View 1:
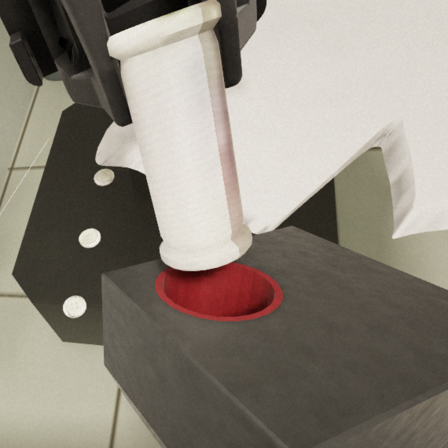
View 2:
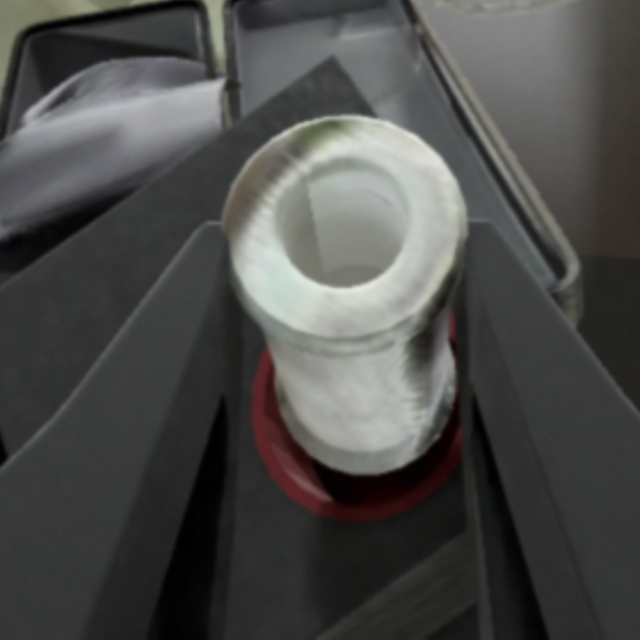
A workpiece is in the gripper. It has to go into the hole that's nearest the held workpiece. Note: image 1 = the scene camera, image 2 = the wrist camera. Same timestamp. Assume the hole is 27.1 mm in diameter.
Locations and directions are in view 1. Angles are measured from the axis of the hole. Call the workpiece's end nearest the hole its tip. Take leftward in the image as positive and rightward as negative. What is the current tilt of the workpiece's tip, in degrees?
-15°
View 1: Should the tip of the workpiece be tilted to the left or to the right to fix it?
The tip should be tilted to the left.
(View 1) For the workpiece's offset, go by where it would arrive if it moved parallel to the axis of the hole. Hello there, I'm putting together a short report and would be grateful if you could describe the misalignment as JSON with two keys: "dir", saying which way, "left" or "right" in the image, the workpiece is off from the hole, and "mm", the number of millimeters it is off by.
{"dir": "left", "mm": 3.7}
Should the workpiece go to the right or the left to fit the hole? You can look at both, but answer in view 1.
It should go to the right.
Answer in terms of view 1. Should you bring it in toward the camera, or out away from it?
In toward the camera
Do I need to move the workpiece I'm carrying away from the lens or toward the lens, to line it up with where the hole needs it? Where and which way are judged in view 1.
I need to move it toward the lens.
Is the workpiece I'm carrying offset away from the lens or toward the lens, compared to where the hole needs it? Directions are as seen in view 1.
It's offset away from the lens.
